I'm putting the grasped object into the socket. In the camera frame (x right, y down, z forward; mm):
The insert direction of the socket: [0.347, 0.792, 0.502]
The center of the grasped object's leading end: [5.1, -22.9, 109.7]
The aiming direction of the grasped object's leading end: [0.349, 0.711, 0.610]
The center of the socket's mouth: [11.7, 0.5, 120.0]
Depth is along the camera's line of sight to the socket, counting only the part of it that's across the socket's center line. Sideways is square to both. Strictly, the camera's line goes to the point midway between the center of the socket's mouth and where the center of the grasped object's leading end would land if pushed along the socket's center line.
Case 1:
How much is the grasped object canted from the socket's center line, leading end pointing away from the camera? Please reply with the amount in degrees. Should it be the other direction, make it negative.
8
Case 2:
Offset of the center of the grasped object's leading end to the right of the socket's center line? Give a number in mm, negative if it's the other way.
3.0
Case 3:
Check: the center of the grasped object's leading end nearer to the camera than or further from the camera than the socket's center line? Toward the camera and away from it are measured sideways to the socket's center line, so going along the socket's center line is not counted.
further
